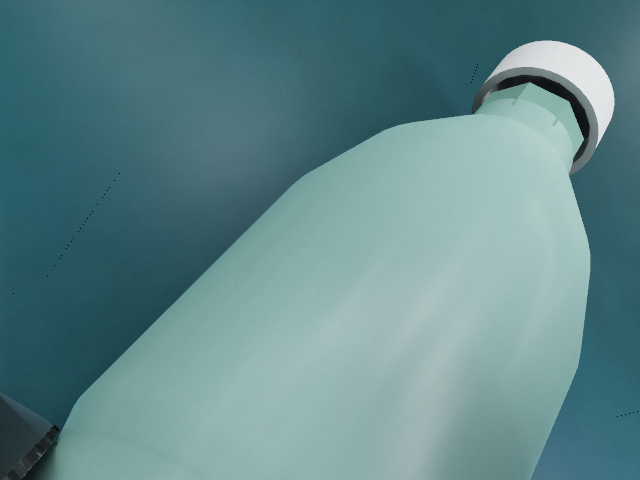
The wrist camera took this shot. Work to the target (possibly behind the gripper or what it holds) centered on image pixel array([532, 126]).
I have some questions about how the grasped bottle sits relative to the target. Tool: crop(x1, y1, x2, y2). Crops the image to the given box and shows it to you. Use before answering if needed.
crop(270, 0, 640, 370)
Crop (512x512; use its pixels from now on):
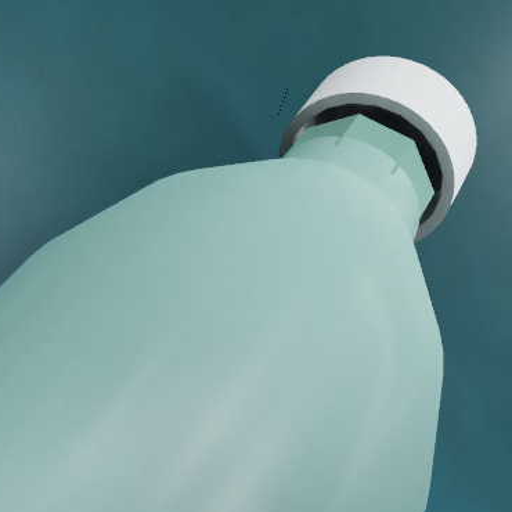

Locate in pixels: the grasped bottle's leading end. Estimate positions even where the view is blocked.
(358, 182)

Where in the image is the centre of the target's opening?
(363, 174)

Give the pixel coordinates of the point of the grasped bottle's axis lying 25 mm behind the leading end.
(304, 261)

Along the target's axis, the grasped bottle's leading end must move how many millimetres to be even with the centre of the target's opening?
3.2 mm

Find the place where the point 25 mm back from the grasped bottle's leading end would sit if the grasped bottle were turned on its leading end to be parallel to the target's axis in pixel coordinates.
(305, 264)

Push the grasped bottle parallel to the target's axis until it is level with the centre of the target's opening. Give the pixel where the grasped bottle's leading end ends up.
(364, 172)

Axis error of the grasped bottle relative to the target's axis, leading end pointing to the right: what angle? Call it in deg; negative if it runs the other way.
1

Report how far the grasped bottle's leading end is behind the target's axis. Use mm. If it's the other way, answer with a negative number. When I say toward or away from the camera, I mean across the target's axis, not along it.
-0.5

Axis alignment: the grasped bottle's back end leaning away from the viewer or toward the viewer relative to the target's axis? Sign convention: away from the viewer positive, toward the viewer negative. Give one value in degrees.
-1
